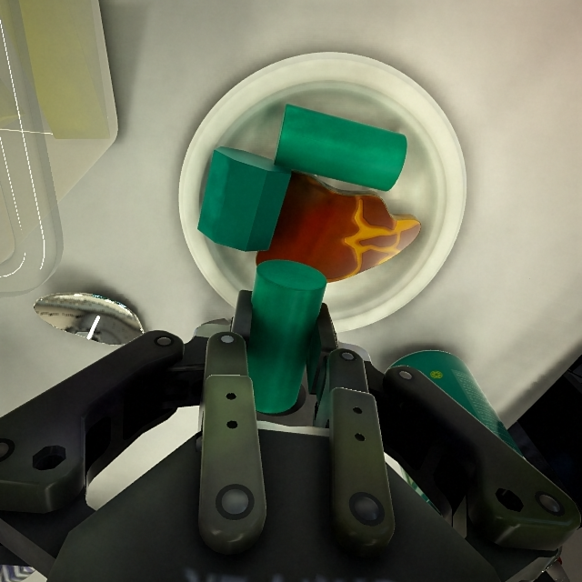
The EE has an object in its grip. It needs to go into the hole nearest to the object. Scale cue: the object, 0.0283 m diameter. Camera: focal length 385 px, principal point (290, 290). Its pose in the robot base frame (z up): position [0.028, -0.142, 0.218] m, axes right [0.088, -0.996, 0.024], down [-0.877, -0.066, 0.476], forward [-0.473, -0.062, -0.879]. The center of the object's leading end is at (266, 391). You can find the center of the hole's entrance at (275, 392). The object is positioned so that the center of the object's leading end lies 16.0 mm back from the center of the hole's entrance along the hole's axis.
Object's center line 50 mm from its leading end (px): (287, 294)
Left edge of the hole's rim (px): (244, 390)
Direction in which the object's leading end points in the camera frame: [-0.19, 0.89, 0.42]
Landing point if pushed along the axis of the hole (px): (264, 416)
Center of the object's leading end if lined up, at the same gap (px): (277, 368)

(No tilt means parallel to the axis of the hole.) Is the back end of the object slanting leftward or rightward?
It slants rightward.

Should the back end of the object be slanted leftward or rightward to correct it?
It should be slanted leftward.

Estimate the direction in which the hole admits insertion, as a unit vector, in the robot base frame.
[-1.00, 0.00, 0.00]

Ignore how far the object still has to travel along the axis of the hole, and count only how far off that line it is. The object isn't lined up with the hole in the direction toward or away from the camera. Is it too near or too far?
Too near

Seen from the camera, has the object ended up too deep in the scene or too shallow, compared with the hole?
Too shallow

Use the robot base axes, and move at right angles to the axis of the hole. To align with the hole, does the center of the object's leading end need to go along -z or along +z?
-z

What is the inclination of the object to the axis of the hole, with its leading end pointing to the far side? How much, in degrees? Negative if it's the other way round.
-3.0

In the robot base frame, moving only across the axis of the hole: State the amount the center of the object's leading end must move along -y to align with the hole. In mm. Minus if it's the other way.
5

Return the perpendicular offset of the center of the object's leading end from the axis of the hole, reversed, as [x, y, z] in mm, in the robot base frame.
[0.0, -4.9, -16.3]
